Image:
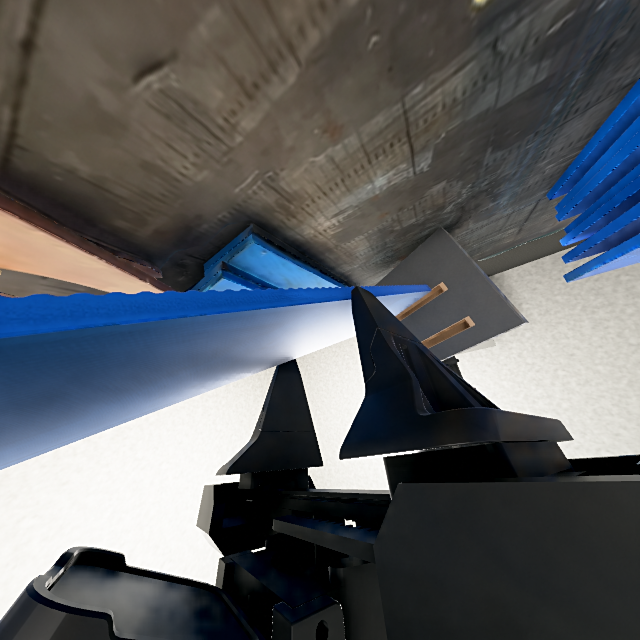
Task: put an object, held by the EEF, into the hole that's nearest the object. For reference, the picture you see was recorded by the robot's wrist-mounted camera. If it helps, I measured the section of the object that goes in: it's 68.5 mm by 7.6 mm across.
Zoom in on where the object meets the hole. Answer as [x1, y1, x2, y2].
[180, 120, 560, 500]
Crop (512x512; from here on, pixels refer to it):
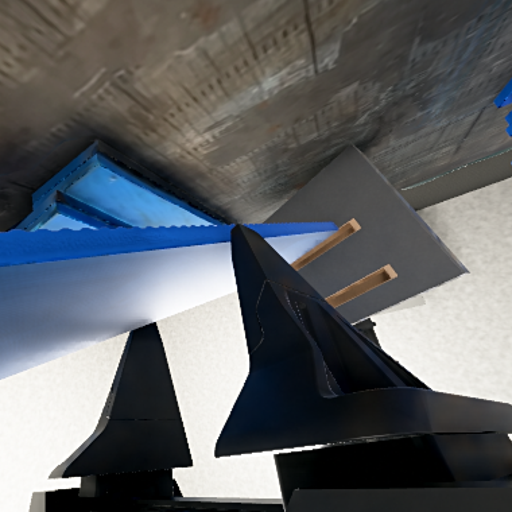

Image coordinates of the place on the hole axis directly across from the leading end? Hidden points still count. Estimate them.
(299, 249)

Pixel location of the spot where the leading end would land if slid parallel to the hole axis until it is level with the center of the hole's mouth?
(315, 253)

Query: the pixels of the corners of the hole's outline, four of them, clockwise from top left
(282, 268), (349, 222), (355, 230), (287, 276)

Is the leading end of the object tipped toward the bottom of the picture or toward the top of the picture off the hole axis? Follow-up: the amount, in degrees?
8° up

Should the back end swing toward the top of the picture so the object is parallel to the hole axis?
Yes

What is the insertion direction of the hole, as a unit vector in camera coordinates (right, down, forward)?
[0.75, 0.01, 0.66]

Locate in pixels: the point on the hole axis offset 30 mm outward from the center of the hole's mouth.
(298, 249)

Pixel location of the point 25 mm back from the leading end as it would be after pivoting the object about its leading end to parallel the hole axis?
(282, 250)

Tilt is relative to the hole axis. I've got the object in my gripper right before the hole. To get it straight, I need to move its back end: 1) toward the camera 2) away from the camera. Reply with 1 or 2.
2

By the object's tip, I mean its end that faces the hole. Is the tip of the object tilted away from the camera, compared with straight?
Yes

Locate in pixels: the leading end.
(299, 252)

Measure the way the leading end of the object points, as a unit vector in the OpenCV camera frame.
[0.68, -0.15, 0.72]

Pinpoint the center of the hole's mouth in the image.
(315, 251)

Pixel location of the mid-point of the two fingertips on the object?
(184, 284)

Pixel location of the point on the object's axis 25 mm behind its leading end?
(286, 255)
